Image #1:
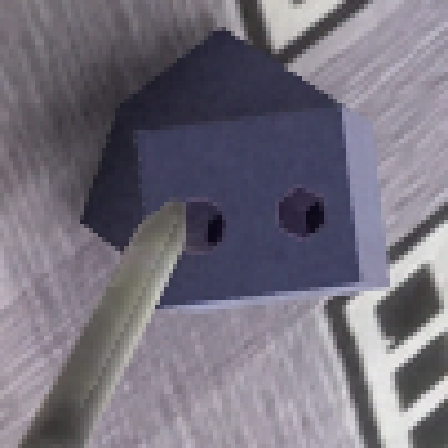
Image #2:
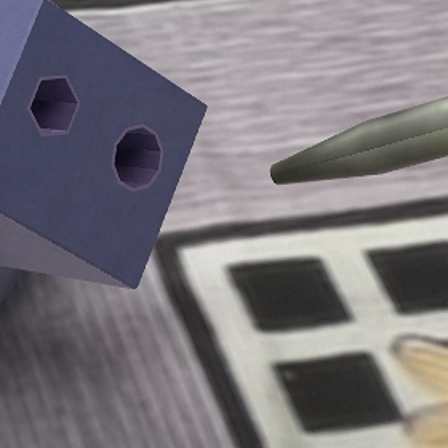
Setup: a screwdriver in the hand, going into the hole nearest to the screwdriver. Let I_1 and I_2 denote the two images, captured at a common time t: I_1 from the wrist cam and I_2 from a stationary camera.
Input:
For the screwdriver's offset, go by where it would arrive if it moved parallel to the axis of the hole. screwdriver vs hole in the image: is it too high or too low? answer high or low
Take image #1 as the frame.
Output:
high
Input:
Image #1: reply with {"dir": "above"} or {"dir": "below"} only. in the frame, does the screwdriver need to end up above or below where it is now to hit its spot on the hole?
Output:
{"dir": "below"}
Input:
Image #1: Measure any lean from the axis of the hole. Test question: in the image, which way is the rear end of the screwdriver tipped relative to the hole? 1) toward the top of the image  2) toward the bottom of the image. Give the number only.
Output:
2
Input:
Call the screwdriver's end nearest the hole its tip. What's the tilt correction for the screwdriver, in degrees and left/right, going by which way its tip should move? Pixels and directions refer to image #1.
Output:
3.6° right
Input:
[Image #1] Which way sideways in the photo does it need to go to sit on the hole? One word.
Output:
left
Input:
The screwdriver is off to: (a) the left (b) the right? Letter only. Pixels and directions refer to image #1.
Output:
b
